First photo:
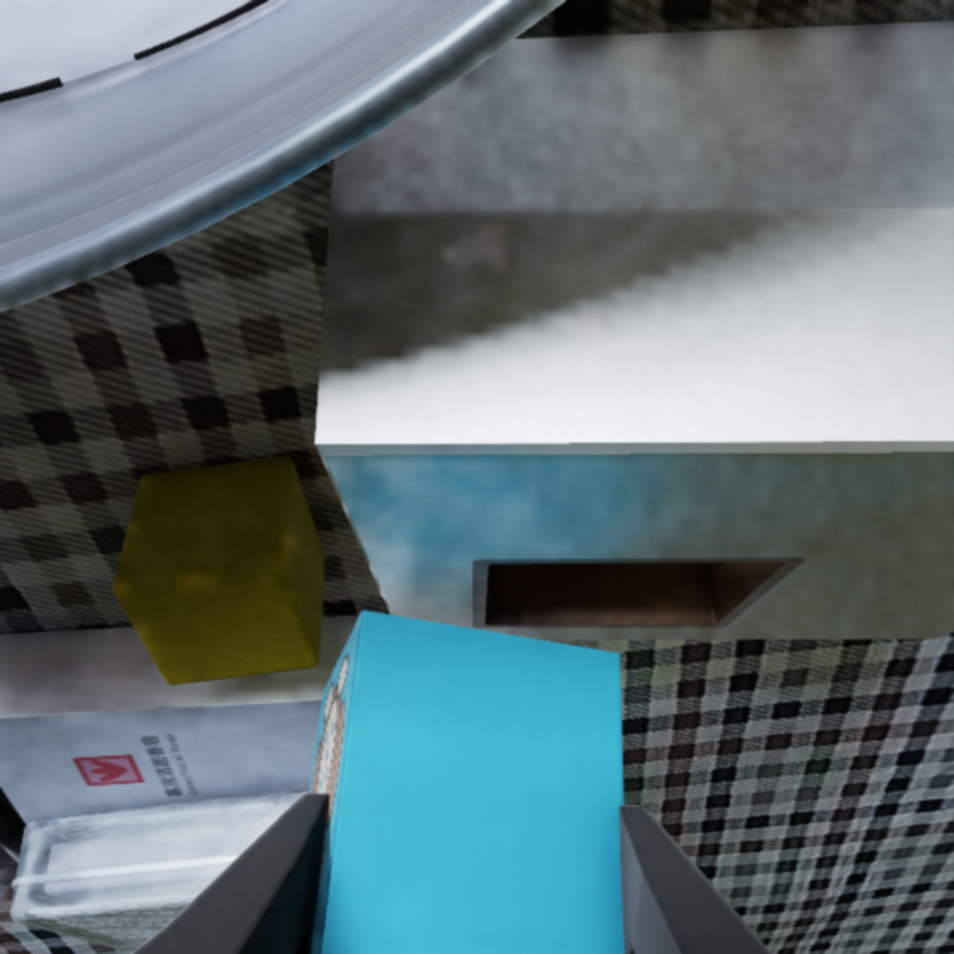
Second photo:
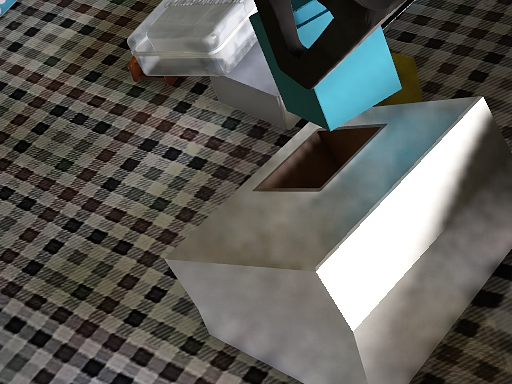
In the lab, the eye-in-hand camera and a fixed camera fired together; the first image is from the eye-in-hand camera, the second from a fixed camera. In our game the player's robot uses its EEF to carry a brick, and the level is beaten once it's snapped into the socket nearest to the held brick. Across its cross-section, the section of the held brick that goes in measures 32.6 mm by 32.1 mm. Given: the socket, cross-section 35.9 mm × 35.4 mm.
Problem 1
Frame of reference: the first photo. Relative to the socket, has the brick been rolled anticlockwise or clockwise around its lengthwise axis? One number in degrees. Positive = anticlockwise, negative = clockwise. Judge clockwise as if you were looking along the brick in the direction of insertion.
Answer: -15
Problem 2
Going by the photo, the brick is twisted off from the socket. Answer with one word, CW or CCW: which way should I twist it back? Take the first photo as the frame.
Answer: CCW
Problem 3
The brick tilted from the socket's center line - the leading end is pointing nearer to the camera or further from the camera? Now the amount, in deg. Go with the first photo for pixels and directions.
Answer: 10 degrees further
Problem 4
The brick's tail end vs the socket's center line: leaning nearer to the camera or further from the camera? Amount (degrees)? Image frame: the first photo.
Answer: 10 degrees nearer
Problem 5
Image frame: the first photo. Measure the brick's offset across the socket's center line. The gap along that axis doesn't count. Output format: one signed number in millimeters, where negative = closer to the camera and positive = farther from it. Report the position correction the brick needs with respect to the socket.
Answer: 2.0
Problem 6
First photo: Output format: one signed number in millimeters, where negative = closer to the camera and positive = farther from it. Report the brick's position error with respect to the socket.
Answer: -2.0
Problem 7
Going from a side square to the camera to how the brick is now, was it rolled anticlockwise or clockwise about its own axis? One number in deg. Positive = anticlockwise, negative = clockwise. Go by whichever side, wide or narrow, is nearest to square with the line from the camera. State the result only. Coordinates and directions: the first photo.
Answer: -13
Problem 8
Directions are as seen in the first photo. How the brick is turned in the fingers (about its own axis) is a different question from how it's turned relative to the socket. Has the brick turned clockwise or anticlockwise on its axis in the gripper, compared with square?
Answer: Clockwise
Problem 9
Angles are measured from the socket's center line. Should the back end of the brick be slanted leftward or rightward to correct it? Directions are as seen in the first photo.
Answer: It should be slanted rightward.
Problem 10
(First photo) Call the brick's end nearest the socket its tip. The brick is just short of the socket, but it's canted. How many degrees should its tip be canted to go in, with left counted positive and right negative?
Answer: +3°
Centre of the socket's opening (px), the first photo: [616, 597]
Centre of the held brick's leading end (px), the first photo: [460, 671]
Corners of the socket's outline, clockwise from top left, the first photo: [484, 563], [786, 562], [719, 624], [485, 625]
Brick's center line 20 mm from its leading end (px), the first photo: [448, 831]
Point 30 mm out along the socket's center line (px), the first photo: [629, 833]
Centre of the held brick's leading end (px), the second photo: [343, 100]
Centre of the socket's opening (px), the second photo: [318, 157]
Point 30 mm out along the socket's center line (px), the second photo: [277, 87]
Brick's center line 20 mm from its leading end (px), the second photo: [326, 51]
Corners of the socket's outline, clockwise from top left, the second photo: [256, 189], [317, 130], [382, 125], [320, 188]
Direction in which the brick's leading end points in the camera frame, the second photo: [0.34, 0.82, 0.46]
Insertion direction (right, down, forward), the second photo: [0.49, 0.79, 0.36]
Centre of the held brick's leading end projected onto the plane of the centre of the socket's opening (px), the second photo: [356, 123]
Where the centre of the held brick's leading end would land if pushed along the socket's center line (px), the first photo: [460, 596]
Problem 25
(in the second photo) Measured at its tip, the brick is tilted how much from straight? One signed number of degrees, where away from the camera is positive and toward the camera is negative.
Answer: +6°
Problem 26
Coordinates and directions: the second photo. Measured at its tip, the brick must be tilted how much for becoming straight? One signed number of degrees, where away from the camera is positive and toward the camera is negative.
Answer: -6°
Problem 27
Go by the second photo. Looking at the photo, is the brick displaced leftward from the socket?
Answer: No
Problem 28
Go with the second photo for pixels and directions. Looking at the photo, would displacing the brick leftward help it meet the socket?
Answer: Yes
